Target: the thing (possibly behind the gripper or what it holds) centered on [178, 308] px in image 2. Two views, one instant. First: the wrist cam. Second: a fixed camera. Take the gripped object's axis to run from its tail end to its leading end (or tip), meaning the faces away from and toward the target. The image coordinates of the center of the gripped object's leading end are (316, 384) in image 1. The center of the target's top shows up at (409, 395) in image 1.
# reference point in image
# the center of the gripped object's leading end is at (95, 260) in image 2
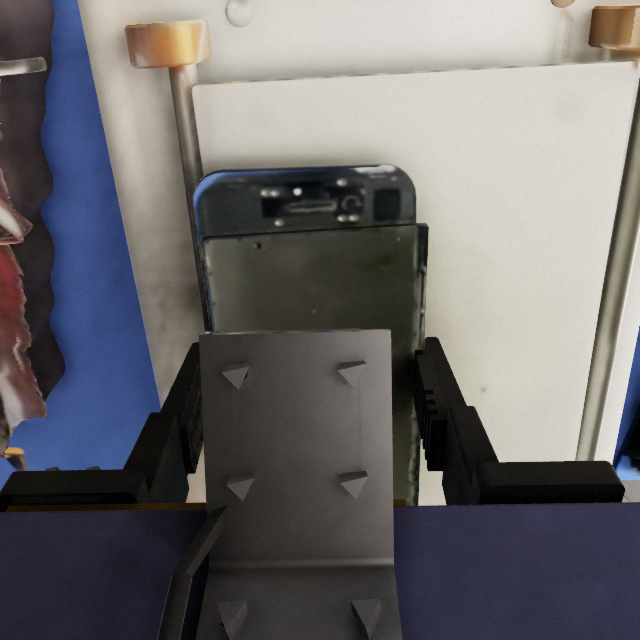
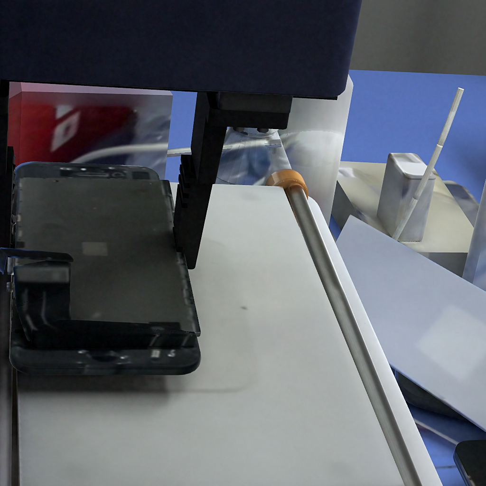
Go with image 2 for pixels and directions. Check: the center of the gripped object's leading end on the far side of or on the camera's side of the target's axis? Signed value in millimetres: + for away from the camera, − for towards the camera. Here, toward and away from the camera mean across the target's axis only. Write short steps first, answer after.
Image 2: leading end at (95, 260), target at (178, 308)
Image 1: leading end at (316, 384), target at (409, 395)
Let g be the gap along the axis, d the offset away from image 2's camera, and s the offset to the right in image 2
s ≈ -30.3 mm
In image 2 it looks 13.3 mm out along the axis: 0.84 g + 0.54 d + 0.02 s = 13.3
In image 1 it looks -8.4 mm out along the axis: 0.56 g - 0.78 d + 0.26 s = -8.4
Solving: g = 11.0 mm, d = 8.6 mm
So: 8.6

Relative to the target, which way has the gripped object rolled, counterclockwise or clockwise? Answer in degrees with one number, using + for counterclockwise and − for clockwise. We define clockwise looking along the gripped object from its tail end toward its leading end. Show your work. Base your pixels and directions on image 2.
Across its leading end, its midline runs from (9, 258) to (179, 262)
Matched to the target, that would run from (9, 259) to (179, 262)
So it's rolled about 1° clockwise
So: -1

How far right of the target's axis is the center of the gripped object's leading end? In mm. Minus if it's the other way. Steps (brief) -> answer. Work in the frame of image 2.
Leading end at (95, 260), target at (178, 308)
Gap along the axis ≈ 11.1 mm
Pushed straight on, it lands at (93, 287)
Its miss has a component of 86.3 px left
Scale that way ≈ 2.85 px/mm
Offset = 86.3 / 2.85 = 30.3 mm
So: -30.3

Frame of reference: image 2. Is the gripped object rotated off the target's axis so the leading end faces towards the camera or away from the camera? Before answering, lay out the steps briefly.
Leading end at (95, 260)
20 mm back along its center line: (99, 211)
If it were straight, that would be at (99, 210)
The difference has a component of 0.8 px towards the camera
At about 1.41 px/mm, that's 0.8 / 1.41 = 0.6 mm
Its tail end leans asin(0.6 / 20) = 2° that way, so its leading end points away from the camera
So: away

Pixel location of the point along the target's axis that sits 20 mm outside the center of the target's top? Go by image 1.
(417, 434)

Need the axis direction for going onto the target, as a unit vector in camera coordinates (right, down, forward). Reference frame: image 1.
[0.01, -0.45, 0.89]

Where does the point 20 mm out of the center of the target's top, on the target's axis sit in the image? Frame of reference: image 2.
(183, 259)

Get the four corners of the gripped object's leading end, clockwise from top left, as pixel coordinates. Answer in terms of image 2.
(10, 168), (162, 173), (203, 376), (9, 376)

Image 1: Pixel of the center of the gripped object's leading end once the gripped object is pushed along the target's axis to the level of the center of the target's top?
(317, 365)
